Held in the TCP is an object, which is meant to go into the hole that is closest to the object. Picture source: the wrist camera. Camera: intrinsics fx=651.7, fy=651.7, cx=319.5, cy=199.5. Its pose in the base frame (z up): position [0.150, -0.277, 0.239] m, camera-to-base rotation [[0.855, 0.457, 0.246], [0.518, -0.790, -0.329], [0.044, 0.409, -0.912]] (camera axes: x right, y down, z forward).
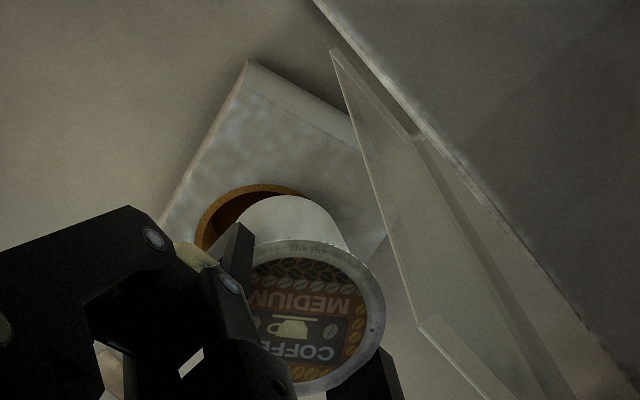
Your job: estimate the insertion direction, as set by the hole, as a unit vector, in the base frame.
[0.00, 0.00, -1.00]
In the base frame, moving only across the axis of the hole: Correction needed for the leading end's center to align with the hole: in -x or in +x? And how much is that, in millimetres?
3.0 mm -x
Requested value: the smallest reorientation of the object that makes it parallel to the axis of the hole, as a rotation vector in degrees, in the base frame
[2, -3, 0]
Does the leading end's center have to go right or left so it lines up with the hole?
left
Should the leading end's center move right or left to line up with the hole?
left
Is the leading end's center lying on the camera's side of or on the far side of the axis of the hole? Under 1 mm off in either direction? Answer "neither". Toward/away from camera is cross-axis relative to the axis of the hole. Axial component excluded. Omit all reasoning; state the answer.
camera's side
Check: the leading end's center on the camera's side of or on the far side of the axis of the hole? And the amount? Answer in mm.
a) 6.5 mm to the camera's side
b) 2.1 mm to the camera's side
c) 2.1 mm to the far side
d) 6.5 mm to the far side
a
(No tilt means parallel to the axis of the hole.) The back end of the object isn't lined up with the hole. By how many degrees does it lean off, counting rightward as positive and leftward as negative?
+3°
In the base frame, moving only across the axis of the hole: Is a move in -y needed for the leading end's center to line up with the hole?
yes
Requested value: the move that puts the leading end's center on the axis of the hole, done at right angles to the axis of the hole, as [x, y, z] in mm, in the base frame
[-3.0, -8.8, 0.0]
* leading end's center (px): (284, 244)
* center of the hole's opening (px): (264, 248)
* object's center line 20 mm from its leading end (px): (288, 275)
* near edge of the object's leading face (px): (287, 193)
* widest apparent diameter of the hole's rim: 125 px
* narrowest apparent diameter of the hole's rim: 109 px
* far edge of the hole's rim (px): (262, 301)
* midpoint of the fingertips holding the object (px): (291, 309)
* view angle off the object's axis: 28 degrees
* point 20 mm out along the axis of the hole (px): (262, 278)
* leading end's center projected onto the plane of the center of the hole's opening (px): (284, 232)
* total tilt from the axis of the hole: 3 degrees
